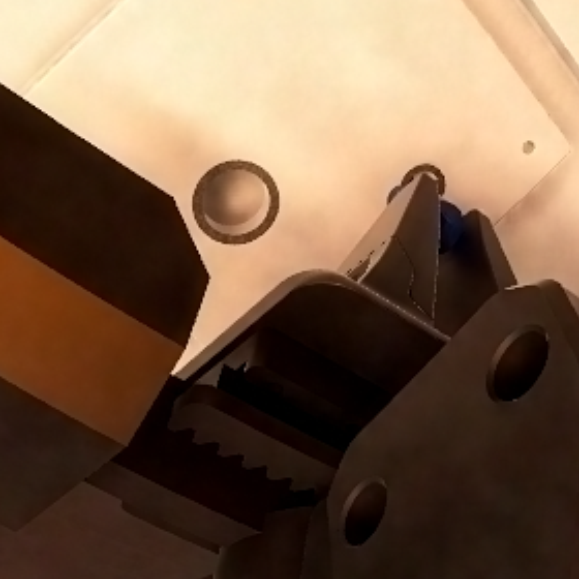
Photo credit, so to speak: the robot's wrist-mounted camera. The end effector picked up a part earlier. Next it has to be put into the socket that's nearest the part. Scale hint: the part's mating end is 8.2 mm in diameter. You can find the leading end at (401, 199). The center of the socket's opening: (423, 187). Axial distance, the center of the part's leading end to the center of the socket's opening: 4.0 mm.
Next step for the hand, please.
Tilt the part's tail end 2.1° to the right and 3.3° toward the bottom of the picture, pivoting on its leading end. Move the part 7.3 mm to the right and 1.4 mm toward the top of the picture. Then guide it straight in.
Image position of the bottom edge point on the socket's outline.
(423, 203)
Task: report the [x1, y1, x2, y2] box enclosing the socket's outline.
[407, 171, 438, 203]
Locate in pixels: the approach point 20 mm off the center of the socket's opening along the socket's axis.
(452, 210)
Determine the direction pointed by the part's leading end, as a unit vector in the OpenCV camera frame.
[-0.26, -0.18, 0.95]
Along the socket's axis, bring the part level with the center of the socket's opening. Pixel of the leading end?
(396, 195)
